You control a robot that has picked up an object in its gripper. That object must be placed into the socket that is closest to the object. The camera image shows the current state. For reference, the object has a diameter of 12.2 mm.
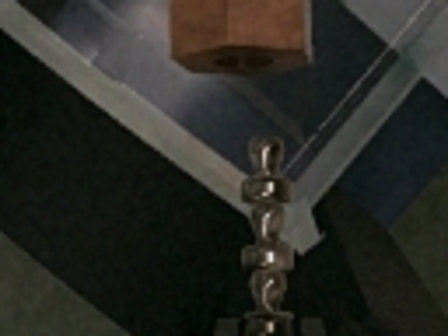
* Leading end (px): (266, 138)
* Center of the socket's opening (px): (243, 62)
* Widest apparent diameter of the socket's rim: 59 px
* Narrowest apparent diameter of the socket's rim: 13 px
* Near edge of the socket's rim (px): (243, 55)
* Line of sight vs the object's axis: 78°
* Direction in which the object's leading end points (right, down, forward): [-0.02, -0.99, 0.15]
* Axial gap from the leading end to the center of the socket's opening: 19.4 mm
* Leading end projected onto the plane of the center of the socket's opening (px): (263, 58)
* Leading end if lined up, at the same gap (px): (245, 140)
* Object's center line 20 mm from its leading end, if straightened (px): (268, 223)
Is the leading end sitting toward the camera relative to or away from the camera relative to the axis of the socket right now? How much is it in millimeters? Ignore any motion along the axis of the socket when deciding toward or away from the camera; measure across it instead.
Can't tell exactly from this view: probably between 14.0 mm toward and 3.0 mm away. A closer look or another angle would help.
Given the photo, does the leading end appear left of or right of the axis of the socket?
Right
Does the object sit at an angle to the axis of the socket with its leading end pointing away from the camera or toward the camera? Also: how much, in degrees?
6° away
